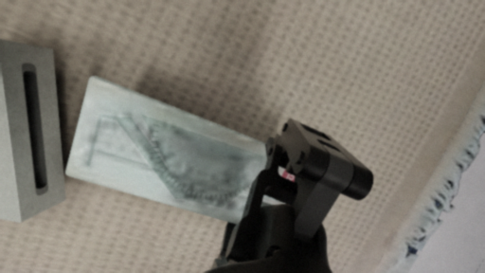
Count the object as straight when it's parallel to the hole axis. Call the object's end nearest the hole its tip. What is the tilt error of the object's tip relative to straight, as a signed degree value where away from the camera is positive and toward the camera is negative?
-23°

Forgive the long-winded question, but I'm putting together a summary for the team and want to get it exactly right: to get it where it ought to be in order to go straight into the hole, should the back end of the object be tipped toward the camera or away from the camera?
Toward

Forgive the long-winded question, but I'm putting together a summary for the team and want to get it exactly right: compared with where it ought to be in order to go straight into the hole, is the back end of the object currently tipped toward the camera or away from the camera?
Away

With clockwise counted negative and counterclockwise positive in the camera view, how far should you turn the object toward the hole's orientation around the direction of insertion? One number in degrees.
-4°

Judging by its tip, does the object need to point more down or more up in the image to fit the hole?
down

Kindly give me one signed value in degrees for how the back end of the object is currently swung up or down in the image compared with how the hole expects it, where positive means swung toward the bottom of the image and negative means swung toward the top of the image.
+14°

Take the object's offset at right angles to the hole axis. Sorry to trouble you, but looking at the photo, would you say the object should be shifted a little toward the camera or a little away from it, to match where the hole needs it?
toward

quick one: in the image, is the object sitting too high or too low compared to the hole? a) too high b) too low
a

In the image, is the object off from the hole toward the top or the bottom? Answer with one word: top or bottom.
top
